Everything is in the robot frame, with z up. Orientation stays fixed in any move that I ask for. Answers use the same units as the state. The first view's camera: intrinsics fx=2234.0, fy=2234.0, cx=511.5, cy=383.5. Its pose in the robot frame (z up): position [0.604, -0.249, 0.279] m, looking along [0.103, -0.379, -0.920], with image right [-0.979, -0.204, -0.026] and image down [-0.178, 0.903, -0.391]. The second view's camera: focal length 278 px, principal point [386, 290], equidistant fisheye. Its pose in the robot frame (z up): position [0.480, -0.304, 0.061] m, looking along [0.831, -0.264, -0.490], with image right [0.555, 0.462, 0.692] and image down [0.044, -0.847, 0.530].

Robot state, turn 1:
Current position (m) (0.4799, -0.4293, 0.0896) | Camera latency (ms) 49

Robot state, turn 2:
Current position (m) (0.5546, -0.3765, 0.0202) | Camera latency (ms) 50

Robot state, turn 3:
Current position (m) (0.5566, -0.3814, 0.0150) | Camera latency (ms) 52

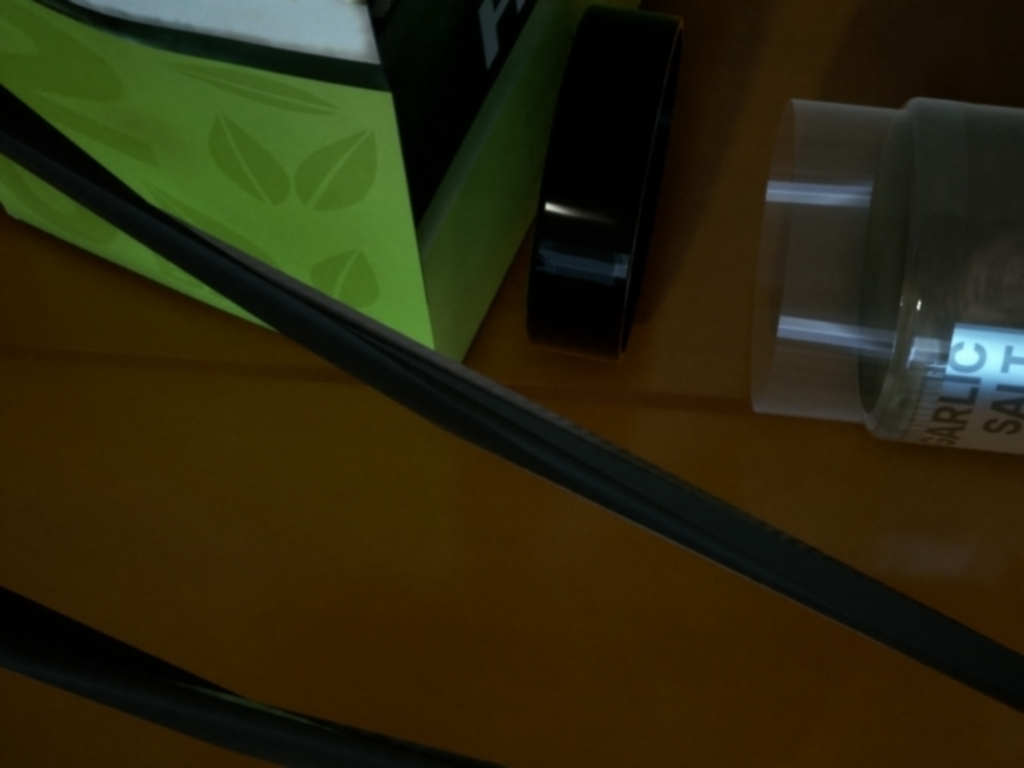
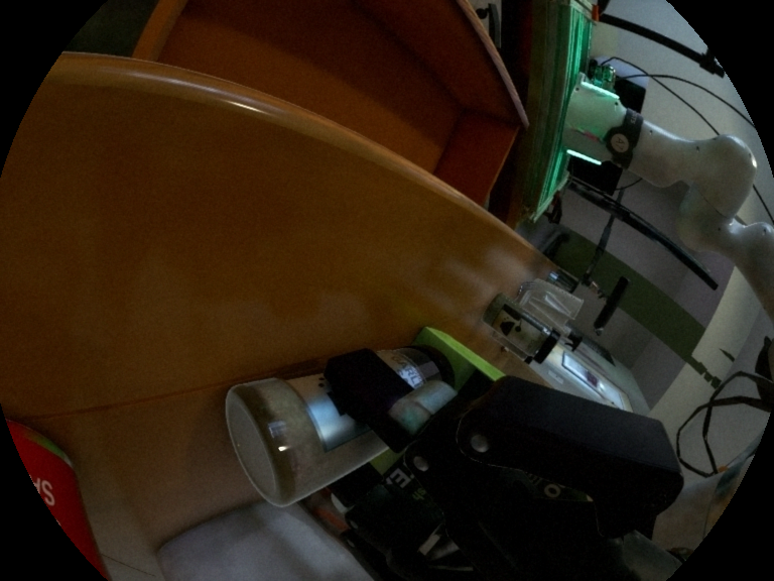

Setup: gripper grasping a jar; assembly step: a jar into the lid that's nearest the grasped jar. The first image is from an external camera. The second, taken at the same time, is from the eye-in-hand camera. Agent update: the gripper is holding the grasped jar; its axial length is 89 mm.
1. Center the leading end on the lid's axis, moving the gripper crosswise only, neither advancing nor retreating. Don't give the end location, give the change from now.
(0.0000, -0.0081, -0.0040)

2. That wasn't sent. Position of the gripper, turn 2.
(0.5546, -0.3765, 0.0202)
